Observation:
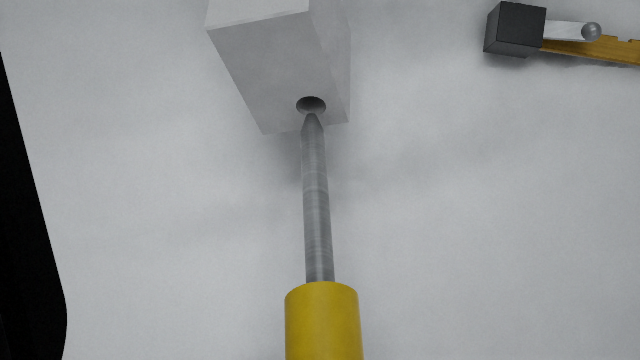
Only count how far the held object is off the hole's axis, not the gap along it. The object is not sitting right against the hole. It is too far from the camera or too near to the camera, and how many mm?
Too far from the camera, by 1.6 mm.
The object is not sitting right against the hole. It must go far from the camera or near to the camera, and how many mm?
Near to the camera, by 1.6 mm.
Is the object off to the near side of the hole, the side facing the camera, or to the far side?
far
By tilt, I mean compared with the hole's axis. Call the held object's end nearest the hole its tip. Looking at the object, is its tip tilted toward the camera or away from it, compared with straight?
away
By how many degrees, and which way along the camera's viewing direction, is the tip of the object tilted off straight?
4° away from the camera
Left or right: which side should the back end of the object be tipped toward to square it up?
Left
